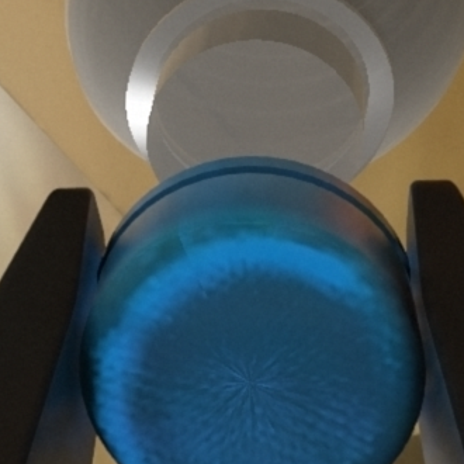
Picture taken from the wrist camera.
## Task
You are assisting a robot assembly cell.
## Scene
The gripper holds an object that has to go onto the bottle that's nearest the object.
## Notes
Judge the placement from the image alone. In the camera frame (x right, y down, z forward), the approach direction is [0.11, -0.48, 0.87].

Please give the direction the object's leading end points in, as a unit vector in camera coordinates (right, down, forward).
[0.12, -0.33, 0.94]

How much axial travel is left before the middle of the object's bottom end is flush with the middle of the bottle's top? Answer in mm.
33.8 mm

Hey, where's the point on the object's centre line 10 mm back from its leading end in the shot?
[252, 352]

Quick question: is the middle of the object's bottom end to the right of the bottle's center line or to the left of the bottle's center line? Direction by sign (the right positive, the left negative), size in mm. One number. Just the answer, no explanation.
+0.2

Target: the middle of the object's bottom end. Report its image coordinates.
[253, 308]

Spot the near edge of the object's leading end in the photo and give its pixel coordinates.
[255, 155]

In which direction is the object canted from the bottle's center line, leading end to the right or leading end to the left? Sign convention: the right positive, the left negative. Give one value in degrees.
+1

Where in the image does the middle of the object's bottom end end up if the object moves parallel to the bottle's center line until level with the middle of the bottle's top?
[255, 153]

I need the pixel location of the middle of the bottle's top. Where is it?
[253, 139]

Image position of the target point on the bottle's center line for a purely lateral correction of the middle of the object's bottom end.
[252, 292]

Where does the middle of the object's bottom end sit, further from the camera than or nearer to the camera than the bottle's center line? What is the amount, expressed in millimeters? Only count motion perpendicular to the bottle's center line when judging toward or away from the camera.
1.9 mm further

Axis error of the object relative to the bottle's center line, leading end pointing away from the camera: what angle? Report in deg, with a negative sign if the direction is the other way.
+9

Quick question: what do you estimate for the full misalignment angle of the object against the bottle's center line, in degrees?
9

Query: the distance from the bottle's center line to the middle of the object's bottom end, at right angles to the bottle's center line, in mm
1.9
